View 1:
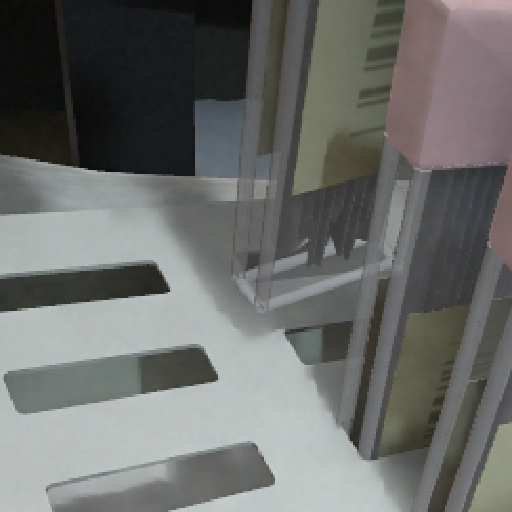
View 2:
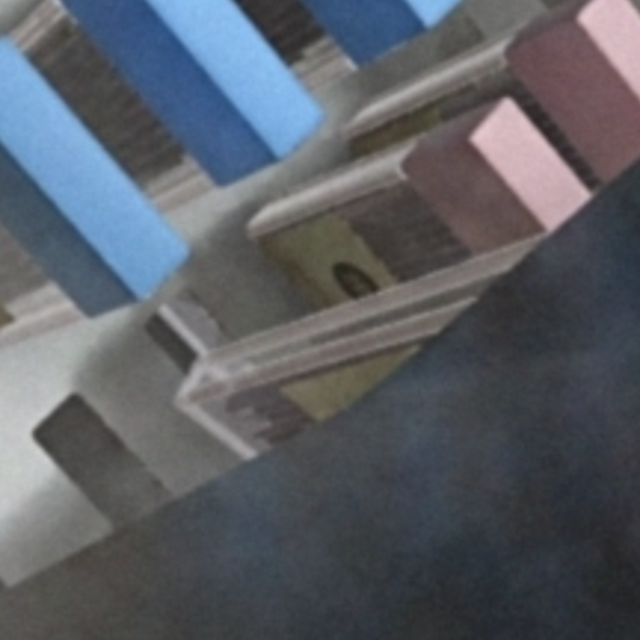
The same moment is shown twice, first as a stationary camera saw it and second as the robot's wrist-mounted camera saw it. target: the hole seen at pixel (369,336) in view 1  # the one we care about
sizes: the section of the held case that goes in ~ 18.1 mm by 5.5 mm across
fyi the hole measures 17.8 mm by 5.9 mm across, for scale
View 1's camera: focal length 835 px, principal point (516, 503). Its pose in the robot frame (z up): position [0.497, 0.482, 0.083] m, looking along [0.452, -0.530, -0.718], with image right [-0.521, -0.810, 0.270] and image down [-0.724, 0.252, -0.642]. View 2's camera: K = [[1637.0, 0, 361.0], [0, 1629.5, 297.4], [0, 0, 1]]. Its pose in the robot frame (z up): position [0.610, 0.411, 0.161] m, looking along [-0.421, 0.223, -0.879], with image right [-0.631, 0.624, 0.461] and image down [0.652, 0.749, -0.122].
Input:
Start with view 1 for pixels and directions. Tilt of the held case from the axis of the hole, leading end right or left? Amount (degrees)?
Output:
left, 3°
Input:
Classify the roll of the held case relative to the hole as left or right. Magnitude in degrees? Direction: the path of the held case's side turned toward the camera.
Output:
right, 12°
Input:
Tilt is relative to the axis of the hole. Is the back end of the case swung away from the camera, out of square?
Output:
No
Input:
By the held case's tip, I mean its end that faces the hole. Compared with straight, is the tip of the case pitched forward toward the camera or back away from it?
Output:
The tip is pitched back away from the camera.
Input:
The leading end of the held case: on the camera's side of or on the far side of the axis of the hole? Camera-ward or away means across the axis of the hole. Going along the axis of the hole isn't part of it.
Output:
far side
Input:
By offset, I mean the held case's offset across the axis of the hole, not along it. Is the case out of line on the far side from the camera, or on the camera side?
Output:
On the far side from the camera, 0.9 mm.
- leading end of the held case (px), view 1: (320, 273)
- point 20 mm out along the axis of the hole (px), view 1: (400, 166)
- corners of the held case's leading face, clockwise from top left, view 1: (227, 280), (374, 233), (405, 267), (259, 319)
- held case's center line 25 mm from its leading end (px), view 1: (364, 48)
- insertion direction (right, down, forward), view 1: [-0.27, 0.64, 0.72]
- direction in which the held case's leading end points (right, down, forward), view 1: [-0.33, 0.50, 0.80]
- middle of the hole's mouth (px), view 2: (226, 376)
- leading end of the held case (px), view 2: (259, 439)
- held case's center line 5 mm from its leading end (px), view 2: (291, 431)
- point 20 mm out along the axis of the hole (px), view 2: (323, 356)
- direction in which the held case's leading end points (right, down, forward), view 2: [-0.59, 0.21, 0.78]
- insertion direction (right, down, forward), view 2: [-0.46, 0.12, 0.88]
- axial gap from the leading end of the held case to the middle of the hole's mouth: 6.1 mm
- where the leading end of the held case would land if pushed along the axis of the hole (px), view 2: (231, 442)
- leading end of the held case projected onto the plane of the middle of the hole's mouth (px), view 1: (315, 320)
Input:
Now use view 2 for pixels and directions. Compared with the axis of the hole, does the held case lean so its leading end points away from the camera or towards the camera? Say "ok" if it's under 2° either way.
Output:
towards
